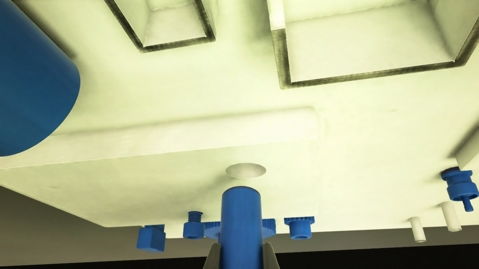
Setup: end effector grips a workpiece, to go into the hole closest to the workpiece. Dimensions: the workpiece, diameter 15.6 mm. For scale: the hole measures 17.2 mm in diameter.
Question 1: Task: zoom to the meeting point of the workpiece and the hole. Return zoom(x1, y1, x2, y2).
zoom(160, 79, 350, 269)
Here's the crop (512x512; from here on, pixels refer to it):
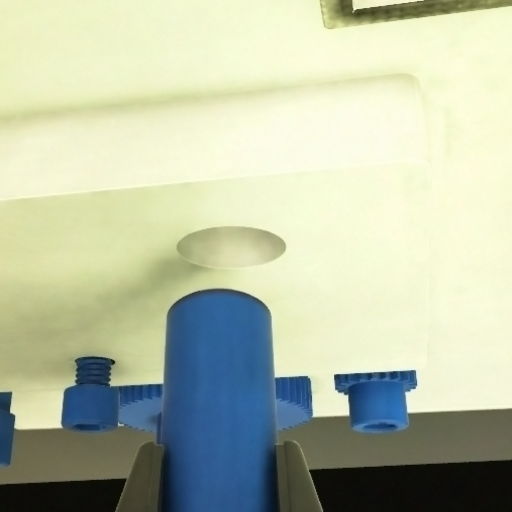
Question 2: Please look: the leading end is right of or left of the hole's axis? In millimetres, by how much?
1.9 mm left
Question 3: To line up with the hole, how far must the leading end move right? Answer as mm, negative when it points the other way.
1.9
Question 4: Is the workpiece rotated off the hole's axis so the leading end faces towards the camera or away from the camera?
Away
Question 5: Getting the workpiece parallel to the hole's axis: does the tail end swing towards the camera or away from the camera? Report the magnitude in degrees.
16° away
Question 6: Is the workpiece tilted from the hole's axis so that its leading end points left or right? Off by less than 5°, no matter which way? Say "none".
none
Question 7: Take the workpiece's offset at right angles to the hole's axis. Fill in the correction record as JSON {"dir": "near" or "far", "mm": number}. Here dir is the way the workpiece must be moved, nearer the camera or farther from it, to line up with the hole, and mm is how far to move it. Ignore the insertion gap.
{"dir": "far", "mm": 3.0}
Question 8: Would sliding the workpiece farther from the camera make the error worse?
No
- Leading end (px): (219, 316)
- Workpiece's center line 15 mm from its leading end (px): (219, 409)
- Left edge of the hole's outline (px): (176, 249)
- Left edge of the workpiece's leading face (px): (166, 317)
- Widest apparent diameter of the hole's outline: 109 px
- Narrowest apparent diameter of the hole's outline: 42 px
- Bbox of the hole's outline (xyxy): [177, 227, 285, 269]
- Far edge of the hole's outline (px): (230, 269)
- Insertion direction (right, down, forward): [0.00, -0.87, 0.49]
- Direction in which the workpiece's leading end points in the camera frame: [0.00, -0.71, 0.71]
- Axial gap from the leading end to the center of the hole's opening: 12.1 mm
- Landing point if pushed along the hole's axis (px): (218, 242)
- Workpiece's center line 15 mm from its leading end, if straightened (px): (219, 419)
